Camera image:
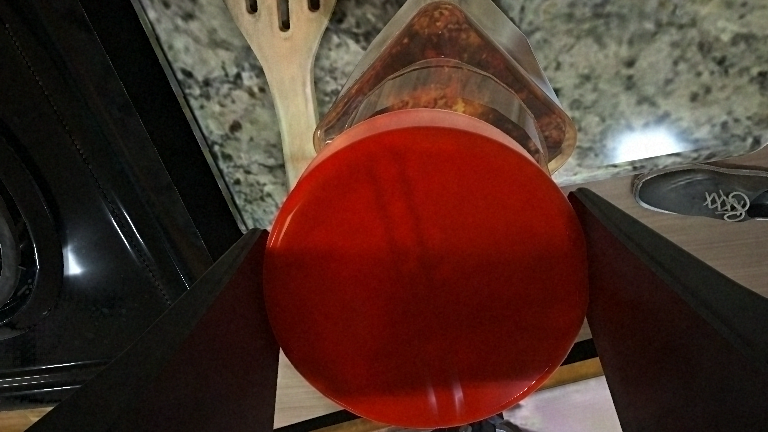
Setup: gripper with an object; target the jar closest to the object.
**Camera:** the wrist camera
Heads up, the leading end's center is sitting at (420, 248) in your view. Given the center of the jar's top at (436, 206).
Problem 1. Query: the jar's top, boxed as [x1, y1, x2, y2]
[324, 95, 553, 293]

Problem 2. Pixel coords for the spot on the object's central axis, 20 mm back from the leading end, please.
(424, 290)

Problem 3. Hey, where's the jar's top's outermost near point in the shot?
(449, 95)

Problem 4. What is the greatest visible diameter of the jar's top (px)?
229 px

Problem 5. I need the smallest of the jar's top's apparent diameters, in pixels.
197 px

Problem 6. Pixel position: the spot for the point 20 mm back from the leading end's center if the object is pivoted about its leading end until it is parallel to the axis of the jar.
(412, 313)

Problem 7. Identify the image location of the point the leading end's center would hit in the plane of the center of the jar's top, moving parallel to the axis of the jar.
(424, 215)

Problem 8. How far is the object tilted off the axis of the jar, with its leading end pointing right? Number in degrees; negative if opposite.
-4.8

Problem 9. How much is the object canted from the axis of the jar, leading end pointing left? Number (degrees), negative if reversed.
4.8

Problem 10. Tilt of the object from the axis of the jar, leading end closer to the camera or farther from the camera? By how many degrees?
Farther, 14.1°

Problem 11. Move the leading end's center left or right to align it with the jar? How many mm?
Right, 2 mm

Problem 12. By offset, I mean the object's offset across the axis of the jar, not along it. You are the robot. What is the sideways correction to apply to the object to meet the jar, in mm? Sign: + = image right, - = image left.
+2 mm

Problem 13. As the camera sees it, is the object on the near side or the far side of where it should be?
the far side
